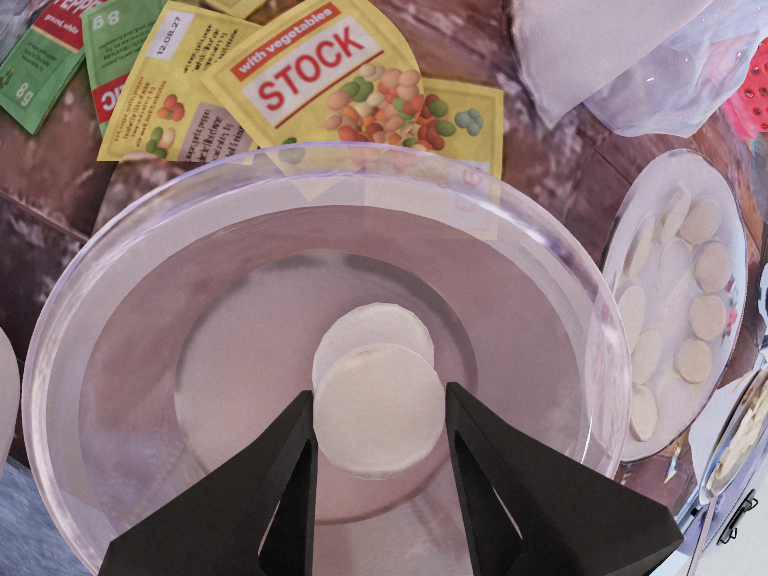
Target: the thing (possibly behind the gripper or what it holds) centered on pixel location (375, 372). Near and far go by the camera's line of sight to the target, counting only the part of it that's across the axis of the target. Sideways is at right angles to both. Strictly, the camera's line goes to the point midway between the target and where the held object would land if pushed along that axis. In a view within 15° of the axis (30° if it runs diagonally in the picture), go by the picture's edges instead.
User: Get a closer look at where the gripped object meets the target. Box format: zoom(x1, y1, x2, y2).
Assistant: zoom(230, 200, 550, 520)
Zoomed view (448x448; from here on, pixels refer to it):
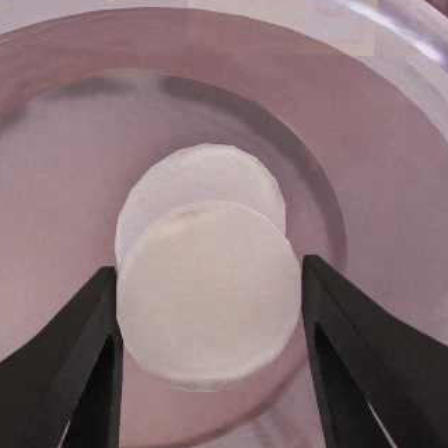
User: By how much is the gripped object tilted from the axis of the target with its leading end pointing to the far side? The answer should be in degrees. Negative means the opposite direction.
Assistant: 1
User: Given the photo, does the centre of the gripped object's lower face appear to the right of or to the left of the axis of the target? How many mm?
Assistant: 4.5 mm left
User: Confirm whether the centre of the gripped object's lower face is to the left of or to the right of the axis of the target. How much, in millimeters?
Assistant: 4.5 mm left
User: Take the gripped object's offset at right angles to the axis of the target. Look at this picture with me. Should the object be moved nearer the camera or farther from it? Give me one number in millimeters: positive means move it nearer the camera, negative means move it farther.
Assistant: +1.4 mm
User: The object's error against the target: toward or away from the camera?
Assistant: Away
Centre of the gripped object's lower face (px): [210, 298]
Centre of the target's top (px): [203, 241]
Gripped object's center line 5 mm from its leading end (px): [215, 309]
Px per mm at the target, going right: 3.7
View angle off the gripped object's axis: 31°
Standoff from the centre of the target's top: 25.8 mm
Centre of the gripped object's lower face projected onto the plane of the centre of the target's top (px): [190, 252]
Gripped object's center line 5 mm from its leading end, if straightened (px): [215, 309]
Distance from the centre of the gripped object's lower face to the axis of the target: 4.7 mm
